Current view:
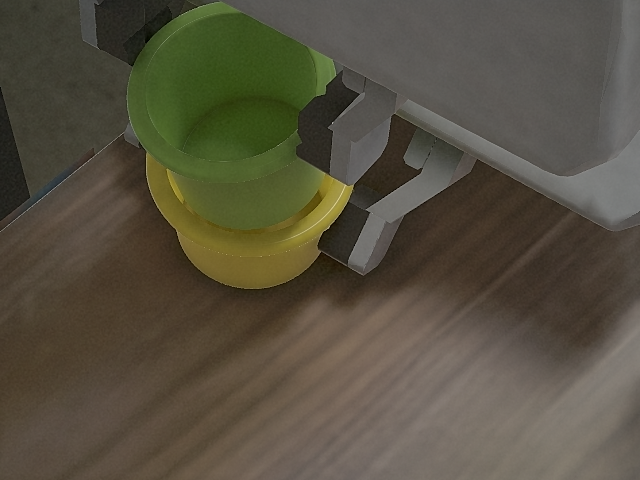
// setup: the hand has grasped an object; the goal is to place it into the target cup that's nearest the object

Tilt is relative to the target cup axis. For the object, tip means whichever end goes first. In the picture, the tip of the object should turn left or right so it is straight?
left
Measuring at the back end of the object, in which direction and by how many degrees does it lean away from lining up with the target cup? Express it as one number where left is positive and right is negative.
+7°
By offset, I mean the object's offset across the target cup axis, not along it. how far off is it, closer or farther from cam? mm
closer, 4.0 mm
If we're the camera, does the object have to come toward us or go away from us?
away from us
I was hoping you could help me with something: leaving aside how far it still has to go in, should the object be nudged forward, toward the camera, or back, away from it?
back
